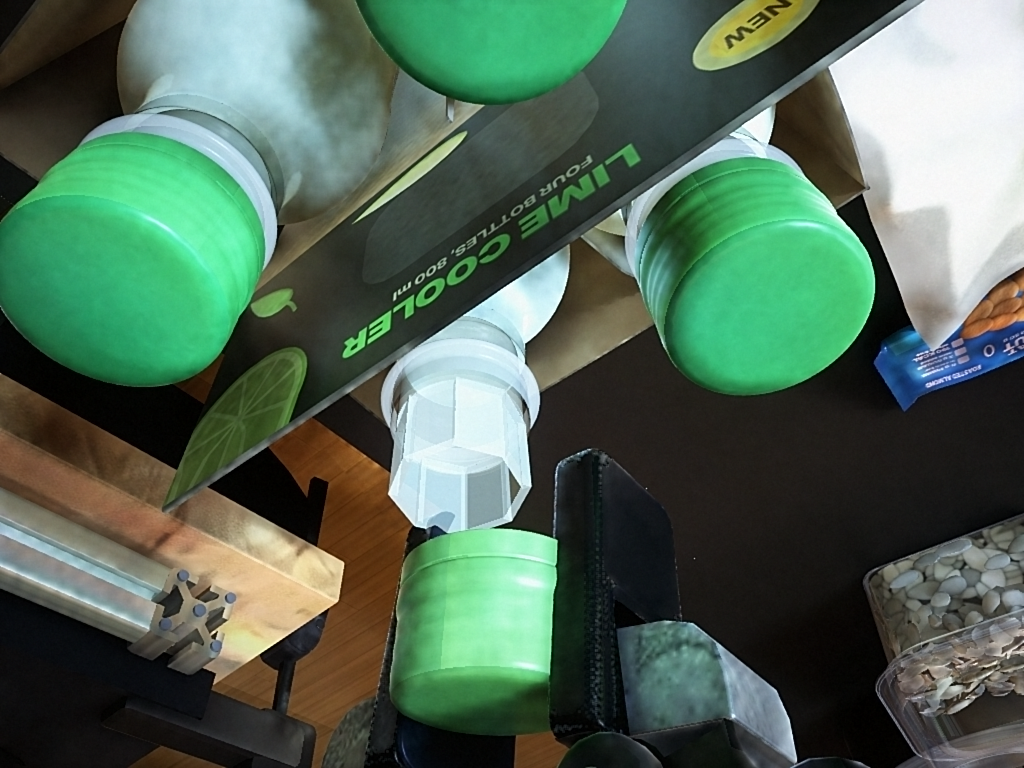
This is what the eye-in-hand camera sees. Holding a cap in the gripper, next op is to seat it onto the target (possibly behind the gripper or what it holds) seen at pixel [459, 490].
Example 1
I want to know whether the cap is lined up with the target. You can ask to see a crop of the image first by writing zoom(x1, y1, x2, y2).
zoom(280, 358, 690, 768)
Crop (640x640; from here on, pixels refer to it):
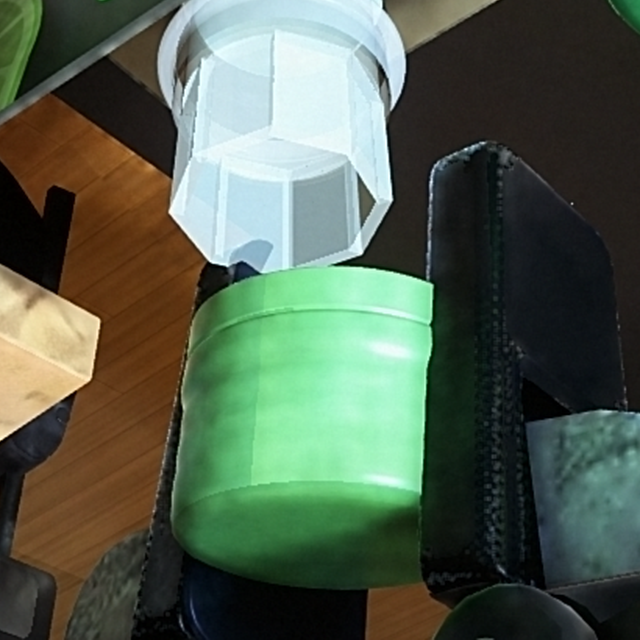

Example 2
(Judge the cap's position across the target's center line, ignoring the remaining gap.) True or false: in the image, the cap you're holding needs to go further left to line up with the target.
True

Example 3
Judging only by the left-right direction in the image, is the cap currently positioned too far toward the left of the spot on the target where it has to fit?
No

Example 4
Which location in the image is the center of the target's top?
(280, 206)

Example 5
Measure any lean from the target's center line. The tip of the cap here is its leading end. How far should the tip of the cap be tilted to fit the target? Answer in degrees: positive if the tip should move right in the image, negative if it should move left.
-4°

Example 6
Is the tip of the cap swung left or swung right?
It's swung right.

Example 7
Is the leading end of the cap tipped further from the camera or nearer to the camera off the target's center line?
Nearer

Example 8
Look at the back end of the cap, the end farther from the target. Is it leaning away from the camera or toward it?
Away

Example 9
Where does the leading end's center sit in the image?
(339, 339)

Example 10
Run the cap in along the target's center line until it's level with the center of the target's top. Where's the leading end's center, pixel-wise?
(335, 233)

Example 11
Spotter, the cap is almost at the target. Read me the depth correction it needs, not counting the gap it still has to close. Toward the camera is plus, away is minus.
+4 mm

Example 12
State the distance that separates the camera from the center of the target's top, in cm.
10.6 cm

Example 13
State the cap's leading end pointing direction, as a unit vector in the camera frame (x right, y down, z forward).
[0.02, -0.75, 0.66]

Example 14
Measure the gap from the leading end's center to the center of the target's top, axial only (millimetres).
12
